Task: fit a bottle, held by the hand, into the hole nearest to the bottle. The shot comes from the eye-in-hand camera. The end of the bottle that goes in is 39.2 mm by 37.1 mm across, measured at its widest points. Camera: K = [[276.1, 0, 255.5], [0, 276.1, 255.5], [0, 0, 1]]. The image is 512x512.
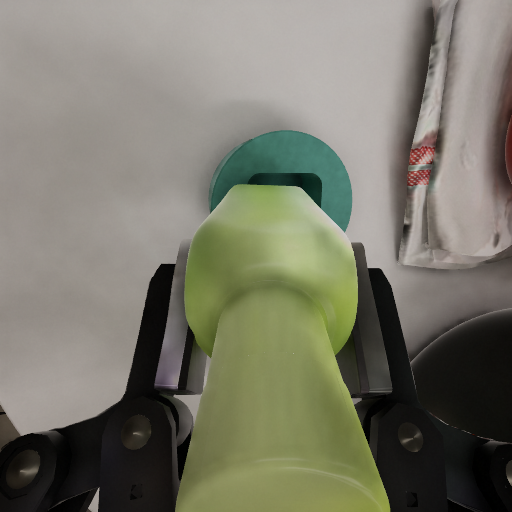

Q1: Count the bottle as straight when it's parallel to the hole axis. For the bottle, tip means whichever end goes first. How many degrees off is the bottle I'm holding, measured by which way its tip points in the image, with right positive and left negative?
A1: 12°
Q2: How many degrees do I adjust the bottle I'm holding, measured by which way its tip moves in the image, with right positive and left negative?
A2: -12°
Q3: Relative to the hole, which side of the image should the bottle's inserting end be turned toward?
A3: Left
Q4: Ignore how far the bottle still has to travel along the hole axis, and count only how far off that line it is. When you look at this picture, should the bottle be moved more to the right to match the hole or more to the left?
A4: right
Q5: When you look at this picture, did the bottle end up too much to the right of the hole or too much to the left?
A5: left
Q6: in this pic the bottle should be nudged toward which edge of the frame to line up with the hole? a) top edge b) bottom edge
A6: a
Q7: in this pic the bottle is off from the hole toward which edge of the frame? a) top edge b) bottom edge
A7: b
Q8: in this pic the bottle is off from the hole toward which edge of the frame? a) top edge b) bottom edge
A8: b
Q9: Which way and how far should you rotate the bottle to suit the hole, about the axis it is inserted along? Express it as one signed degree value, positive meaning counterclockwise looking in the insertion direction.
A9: +2°
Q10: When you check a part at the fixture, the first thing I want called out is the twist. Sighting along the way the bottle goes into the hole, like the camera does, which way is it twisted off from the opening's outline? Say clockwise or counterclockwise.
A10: clockwise
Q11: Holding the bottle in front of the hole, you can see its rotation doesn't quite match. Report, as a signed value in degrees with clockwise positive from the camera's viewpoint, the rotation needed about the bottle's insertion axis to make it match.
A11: -2 degrees
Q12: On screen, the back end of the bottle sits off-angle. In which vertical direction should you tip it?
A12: Up
